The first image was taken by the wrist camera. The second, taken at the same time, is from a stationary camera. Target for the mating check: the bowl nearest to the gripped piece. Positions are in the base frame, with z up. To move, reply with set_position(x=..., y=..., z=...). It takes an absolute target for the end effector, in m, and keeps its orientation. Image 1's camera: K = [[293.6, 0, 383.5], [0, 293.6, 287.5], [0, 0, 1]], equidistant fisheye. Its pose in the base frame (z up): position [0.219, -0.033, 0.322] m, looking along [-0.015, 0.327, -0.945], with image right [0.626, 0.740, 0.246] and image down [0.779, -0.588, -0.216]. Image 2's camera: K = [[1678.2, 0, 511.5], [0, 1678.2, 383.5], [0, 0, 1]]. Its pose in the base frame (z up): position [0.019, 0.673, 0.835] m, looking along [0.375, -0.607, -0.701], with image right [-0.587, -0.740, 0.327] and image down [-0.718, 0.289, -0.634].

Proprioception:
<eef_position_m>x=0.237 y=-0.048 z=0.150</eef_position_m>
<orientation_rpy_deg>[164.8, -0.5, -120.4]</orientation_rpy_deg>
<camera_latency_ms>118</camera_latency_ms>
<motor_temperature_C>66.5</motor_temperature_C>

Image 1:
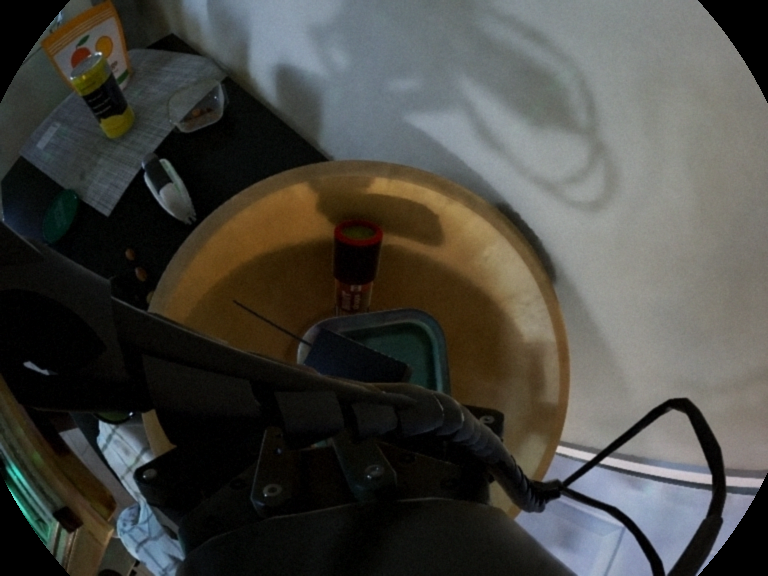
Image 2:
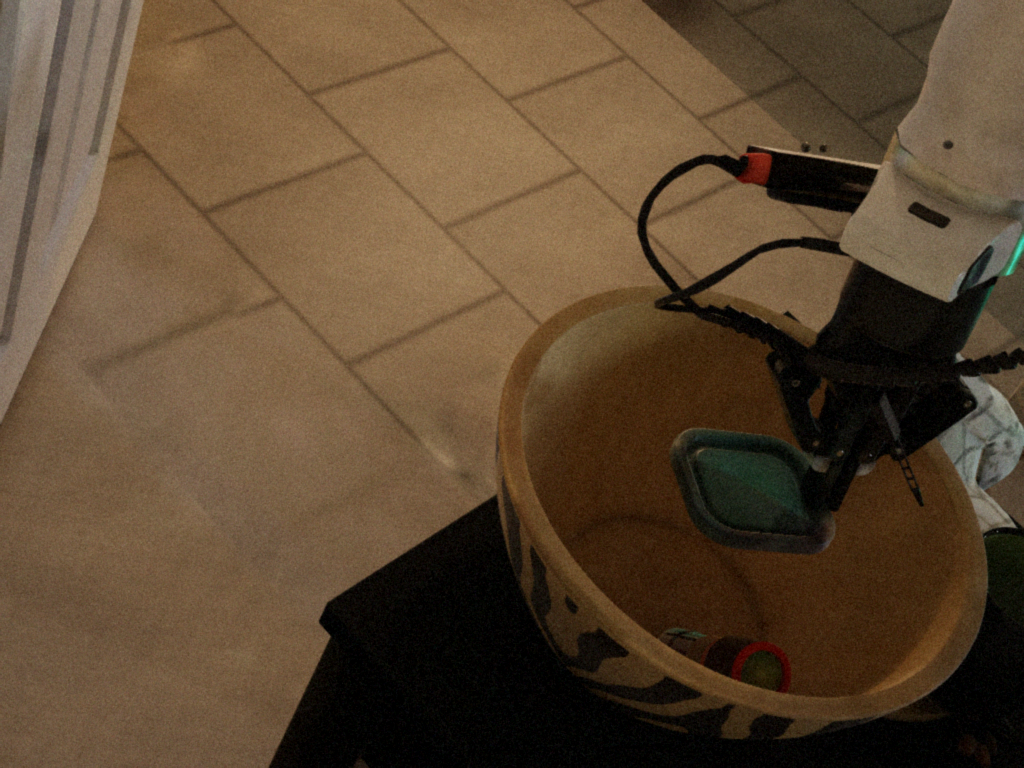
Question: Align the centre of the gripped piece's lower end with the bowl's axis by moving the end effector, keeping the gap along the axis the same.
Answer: set_position(x=0.239, y=-0.046, z=0.150)
